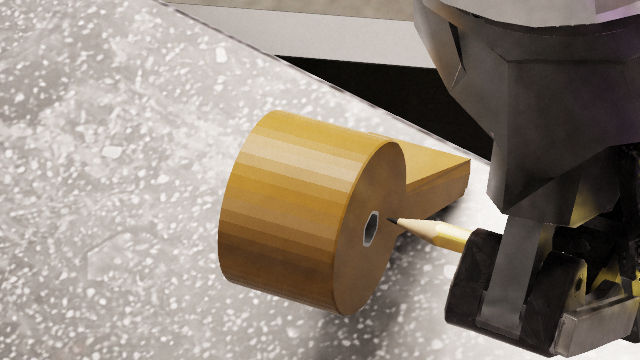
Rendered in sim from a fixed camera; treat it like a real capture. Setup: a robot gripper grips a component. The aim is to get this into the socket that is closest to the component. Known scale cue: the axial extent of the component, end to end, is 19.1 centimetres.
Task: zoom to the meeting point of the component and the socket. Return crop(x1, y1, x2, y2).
crop(340, 170, 450, 280)
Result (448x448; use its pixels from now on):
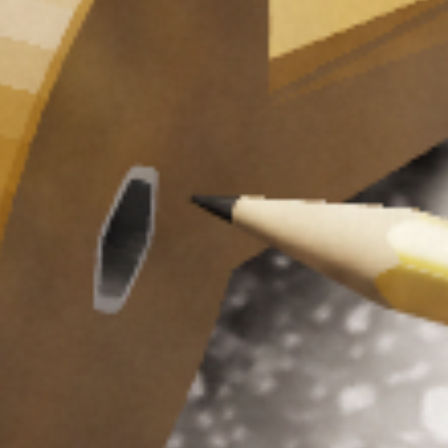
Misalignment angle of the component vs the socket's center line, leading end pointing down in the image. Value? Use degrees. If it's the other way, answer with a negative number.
-1
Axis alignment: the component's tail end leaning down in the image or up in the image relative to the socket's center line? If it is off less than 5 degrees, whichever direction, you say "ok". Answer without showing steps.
ok
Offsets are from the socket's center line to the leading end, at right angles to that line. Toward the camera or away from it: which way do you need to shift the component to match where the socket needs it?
Toward
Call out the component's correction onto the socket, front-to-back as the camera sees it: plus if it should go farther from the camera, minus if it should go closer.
-5.7 mm
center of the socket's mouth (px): (125, 239)
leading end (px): (190, 197)
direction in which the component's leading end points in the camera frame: [-0.90, -0.26, 0.35]
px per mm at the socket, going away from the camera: 4.7
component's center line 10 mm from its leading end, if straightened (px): (326, 235)
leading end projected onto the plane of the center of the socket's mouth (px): (166, 190)
